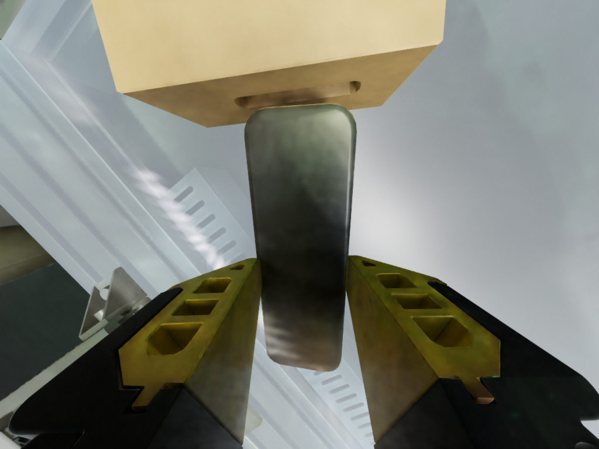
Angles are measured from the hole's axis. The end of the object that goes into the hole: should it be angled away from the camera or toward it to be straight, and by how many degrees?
Away from the camera, 4.6°
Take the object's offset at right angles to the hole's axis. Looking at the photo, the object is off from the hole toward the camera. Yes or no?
Yes
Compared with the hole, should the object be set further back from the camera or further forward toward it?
Further back
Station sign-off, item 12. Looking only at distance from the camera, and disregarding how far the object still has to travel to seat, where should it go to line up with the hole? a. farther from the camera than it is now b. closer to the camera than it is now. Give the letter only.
a
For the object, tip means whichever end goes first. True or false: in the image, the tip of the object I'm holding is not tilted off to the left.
True
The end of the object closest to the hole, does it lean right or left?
It leans right.
